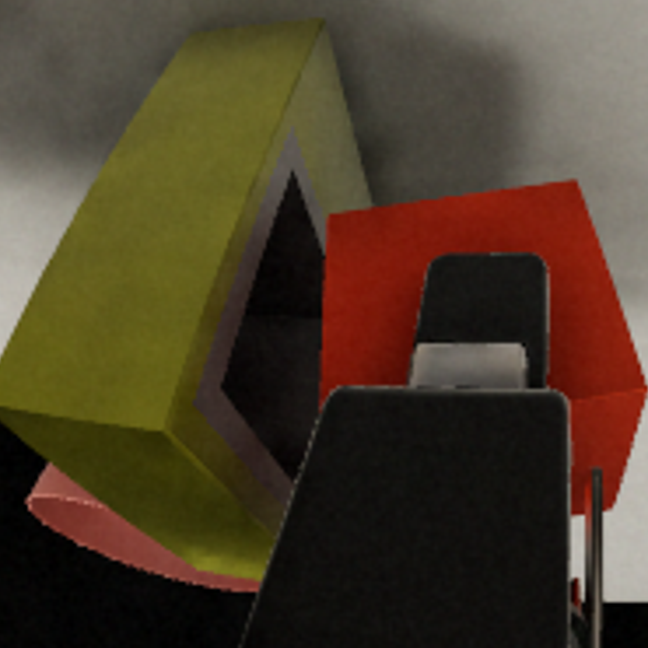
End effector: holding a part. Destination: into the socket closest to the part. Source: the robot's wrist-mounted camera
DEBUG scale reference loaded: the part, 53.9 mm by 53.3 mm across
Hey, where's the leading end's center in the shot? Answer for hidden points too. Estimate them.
(352, 386)
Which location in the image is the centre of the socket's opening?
(299, 344)
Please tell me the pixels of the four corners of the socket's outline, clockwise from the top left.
(292, 167), (347, 317), (310, 505), (220, 388)
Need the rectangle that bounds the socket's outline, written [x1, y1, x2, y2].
[220, 167, 347, 505]
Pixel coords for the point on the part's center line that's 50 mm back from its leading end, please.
(581, 355)
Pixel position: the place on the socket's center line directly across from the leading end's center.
(350, 346)
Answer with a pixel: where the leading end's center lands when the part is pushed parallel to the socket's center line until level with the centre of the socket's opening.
(302, 384)
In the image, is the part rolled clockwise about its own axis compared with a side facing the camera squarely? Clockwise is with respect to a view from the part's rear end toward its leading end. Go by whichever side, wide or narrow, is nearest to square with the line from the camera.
yes
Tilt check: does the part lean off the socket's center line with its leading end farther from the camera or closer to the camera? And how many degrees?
closer, 5.9°
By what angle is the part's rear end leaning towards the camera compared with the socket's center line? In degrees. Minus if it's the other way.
-5.9
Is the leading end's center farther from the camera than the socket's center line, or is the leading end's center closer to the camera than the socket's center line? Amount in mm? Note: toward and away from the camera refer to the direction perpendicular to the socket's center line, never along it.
farther, 2.4 mm
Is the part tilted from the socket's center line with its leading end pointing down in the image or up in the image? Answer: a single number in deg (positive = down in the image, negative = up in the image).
8.2
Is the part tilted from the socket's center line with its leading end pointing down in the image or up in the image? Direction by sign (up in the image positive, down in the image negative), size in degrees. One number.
-8.2
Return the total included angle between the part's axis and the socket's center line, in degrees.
10.1°
